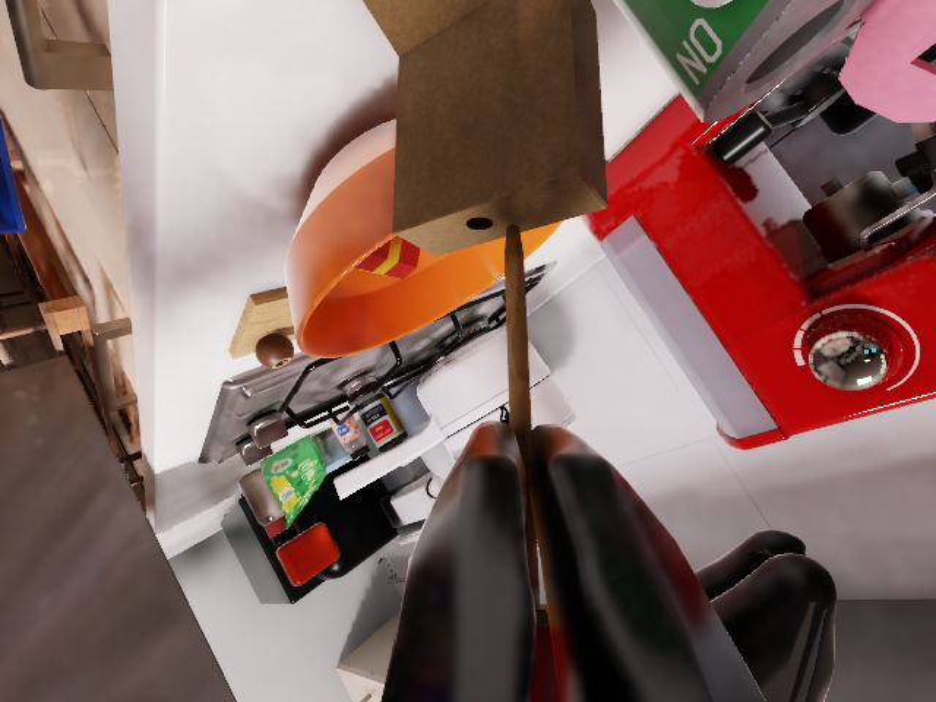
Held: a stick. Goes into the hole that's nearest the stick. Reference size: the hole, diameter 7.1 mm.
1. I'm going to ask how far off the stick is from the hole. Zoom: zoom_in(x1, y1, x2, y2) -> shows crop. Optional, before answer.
zoom_in(420, 180, 580, 340)
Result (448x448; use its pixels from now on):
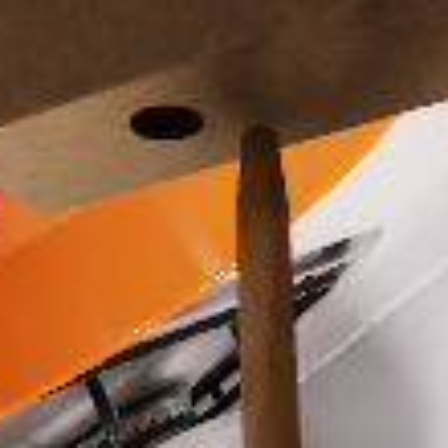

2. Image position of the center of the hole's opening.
(166, 123)

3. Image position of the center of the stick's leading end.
(259, 128)

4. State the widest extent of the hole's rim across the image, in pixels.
77

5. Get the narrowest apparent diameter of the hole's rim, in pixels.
36

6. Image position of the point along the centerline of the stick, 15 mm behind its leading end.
(265, 279)

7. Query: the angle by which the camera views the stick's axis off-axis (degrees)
59.5

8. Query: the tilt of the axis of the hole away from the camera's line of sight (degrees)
63.3

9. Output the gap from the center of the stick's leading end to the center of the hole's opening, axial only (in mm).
1.1

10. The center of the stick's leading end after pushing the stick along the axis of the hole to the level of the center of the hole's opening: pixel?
(258, 117)

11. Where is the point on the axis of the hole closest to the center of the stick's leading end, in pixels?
(166, 134)

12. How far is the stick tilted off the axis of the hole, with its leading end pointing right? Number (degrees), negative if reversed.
-0.9

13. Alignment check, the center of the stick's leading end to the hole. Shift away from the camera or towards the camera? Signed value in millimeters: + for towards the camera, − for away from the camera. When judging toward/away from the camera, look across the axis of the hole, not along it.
-0.7

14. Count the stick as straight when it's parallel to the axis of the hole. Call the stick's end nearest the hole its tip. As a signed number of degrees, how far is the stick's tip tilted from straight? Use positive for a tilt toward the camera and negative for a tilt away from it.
-4.1°

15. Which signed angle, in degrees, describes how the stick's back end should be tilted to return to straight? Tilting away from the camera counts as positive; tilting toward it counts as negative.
+4.1°
